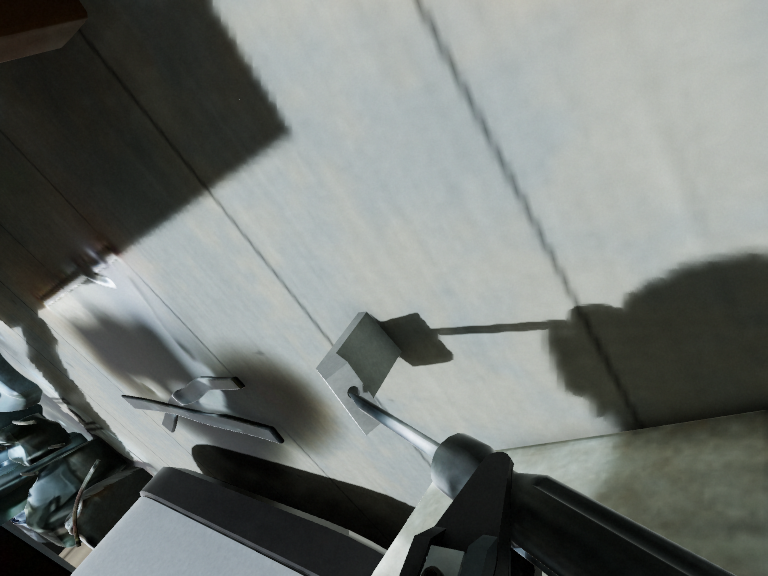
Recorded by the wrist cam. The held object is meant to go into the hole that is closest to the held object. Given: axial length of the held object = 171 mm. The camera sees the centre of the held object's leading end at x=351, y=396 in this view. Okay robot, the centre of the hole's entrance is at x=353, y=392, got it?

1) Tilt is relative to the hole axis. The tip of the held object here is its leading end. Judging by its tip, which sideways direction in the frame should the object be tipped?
Right
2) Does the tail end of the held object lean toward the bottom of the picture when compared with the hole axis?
yes
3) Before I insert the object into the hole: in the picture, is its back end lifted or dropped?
Dropped
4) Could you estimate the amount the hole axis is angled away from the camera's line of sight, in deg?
18 degrees
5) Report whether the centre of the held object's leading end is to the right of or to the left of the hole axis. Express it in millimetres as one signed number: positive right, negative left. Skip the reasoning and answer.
-1.8
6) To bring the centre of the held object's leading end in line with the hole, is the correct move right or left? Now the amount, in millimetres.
right, 1.8 mm
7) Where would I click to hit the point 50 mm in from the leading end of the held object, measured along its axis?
x=405, y=431
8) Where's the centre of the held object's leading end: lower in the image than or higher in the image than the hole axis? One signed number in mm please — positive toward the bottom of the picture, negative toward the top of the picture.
1.3
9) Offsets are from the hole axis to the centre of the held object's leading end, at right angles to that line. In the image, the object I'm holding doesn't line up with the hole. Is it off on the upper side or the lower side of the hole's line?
lower
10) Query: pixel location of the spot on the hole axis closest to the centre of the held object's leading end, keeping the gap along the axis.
x=355, y=394
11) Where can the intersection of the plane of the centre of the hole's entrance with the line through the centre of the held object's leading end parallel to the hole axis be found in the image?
x=350, y=395
